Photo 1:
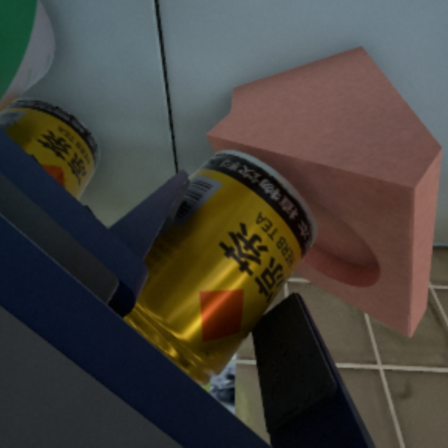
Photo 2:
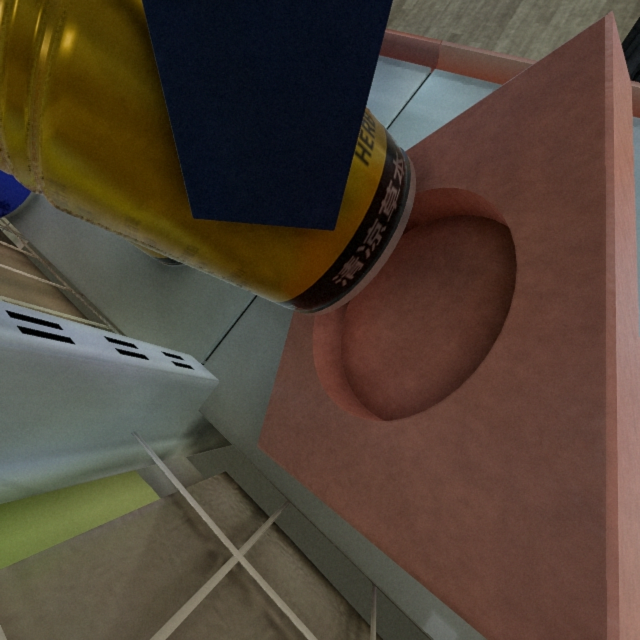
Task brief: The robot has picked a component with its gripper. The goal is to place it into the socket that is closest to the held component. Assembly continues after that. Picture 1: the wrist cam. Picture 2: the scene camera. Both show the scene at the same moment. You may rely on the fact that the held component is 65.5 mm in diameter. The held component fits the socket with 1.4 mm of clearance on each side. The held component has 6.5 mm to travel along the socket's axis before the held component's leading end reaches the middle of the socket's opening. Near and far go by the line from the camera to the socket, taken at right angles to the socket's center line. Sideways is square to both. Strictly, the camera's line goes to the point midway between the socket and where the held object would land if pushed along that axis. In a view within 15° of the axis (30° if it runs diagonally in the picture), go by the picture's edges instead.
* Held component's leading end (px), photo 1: (260, 202)
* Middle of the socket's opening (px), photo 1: (315, 241)
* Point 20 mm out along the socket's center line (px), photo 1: (292, 270)
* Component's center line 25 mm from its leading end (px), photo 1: (228, 238)
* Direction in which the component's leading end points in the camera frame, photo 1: [0.62, -0.68, 0.39]
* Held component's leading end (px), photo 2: (337, 233)
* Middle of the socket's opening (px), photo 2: (382, 298)
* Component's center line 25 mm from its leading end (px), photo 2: (280, 193)
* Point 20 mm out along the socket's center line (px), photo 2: (329, 269)
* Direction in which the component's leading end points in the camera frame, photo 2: [0.76, 0.33, 0.55]
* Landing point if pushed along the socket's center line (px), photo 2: (350, 241)
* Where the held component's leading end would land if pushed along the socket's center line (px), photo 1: (268, 193)
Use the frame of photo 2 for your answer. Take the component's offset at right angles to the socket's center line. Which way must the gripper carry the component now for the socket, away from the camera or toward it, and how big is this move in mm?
Toward the camera, 32.8 mm.
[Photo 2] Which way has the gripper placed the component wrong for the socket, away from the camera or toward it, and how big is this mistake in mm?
Away from the camera, 32.8 mm.
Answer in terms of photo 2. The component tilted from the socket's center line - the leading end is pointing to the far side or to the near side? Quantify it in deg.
Far side, 2°
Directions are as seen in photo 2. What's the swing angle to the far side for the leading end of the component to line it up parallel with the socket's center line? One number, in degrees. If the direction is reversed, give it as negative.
-2
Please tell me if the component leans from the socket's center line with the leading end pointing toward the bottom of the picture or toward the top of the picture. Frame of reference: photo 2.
Down
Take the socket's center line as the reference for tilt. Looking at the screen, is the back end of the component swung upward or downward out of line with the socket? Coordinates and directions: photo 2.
upward
